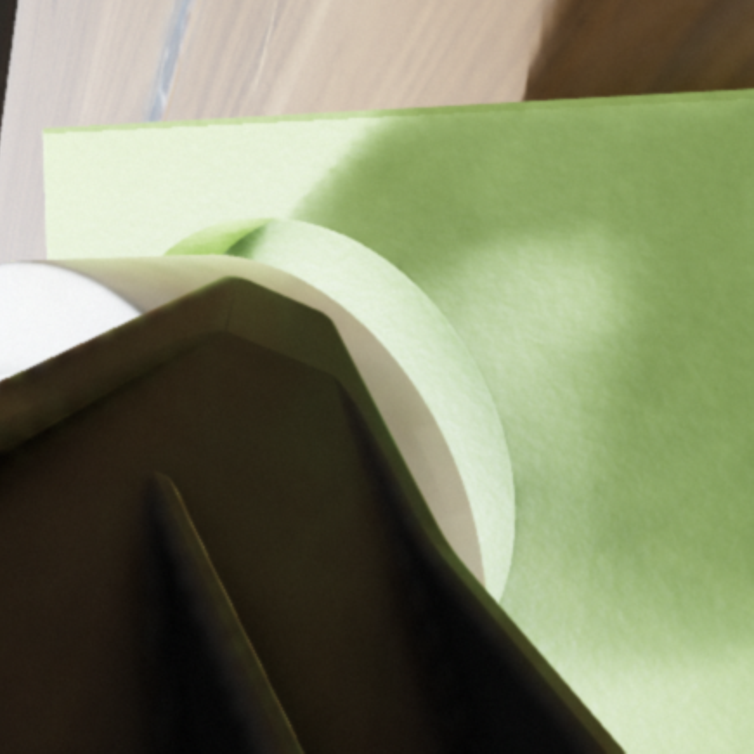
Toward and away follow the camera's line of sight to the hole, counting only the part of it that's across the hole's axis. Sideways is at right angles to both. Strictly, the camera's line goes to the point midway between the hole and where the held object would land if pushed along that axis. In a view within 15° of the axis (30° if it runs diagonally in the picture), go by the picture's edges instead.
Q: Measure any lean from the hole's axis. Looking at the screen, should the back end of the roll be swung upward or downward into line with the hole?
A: downward
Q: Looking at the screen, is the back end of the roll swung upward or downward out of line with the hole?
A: upward
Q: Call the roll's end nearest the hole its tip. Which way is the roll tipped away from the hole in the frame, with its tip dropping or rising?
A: dropping
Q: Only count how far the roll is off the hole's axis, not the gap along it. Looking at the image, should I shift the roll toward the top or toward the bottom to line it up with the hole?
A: Shift it toward the top of the image.
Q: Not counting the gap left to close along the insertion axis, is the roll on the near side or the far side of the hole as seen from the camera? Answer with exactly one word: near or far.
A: near
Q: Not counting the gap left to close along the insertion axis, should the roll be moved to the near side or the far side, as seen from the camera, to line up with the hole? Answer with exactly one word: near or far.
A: far
